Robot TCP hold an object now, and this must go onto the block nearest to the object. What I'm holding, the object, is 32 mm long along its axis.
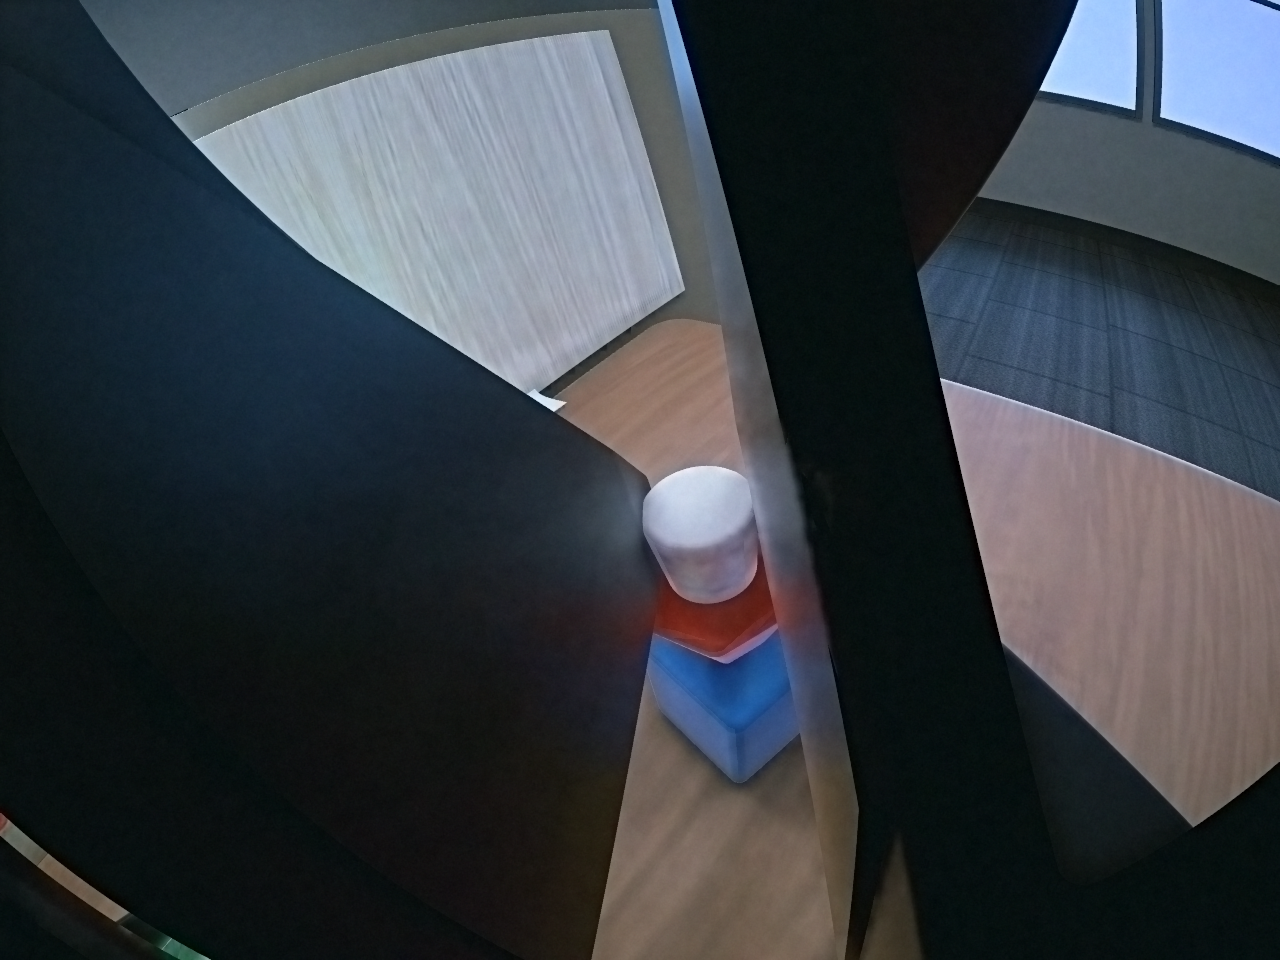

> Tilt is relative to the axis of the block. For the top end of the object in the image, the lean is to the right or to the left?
left

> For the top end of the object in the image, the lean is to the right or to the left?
left

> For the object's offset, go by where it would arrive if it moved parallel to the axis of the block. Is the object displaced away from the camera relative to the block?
No

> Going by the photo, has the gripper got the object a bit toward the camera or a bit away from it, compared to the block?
A bit toward the camera, 1.4 mm.

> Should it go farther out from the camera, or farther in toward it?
Farther out from the camera, 1.4 mm.

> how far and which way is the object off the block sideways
2.9 mm left

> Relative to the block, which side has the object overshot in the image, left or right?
Left
